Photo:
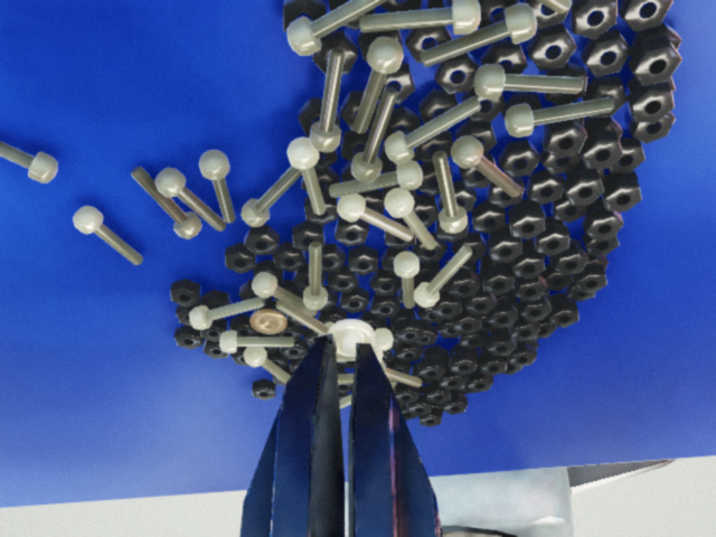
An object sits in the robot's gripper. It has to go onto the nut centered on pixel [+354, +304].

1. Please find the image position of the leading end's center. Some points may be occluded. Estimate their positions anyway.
(351, 335)
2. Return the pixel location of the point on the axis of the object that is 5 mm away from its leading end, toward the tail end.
(350, 350)
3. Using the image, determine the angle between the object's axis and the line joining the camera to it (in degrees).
46°
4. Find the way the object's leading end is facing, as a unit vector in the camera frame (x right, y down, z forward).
[0.03, -0.64, 0.77]
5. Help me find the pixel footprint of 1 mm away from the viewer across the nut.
2.4
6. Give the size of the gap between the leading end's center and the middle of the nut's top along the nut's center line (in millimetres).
14.1 mm
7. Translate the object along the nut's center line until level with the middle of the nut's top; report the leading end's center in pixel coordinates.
(351, 291)
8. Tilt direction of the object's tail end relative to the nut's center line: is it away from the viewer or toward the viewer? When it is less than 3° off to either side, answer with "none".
Toward
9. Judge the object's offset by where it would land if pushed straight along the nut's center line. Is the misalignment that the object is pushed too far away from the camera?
No
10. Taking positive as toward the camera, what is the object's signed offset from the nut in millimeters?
+5.4 mm
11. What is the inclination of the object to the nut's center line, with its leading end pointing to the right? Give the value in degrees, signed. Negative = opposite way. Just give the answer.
2
